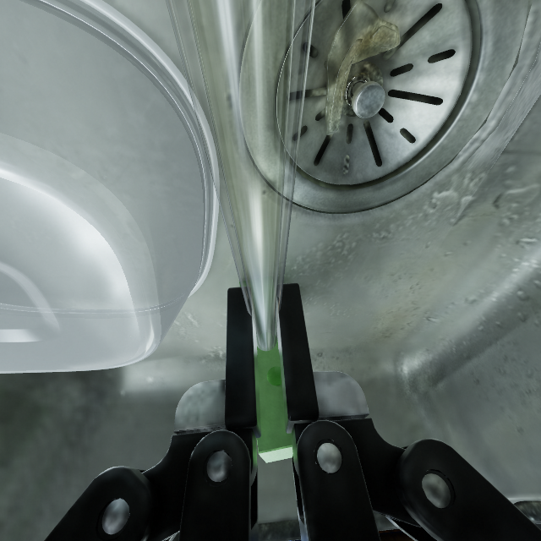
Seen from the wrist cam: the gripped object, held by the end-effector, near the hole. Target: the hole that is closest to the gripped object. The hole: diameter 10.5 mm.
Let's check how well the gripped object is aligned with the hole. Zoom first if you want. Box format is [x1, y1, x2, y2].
[220, 270, 370, 420]
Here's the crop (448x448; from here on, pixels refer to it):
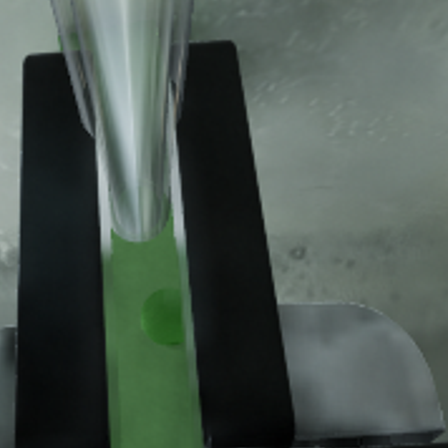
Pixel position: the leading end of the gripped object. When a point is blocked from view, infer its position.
(138, 209)
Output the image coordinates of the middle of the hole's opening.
(169, 316)
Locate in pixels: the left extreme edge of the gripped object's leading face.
(106, 215)
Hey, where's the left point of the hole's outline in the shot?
(141, 321)
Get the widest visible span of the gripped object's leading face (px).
64 px
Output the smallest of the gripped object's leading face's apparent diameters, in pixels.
63 px
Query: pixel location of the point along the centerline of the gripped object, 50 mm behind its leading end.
(131, 110)
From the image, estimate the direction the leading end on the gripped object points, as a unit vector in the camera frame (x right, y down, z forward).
[0.00, 0.43, 0.90]
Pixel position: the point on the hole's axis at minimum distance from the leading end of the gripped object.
(156, 238)
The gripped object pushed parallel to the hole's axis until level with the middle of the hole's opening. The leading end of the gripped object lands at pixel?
(153, 291)
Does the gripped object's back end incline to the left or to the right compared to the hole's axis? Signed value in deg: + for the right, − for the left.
1.6
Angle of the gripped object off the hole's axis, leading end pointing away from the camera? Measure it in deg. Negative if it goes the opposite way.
15.3
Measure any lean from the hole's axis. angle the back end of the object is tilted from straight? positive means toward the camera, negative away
+15.3°
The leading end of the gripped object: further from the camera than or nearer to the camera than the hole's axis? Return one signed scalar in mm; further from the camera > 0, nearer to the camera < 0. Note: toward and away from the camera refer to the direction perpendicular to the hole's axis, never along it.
5.1
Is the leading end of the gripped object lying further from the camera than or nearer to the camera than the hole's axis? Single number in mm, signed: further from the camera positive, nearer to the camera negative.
5.1
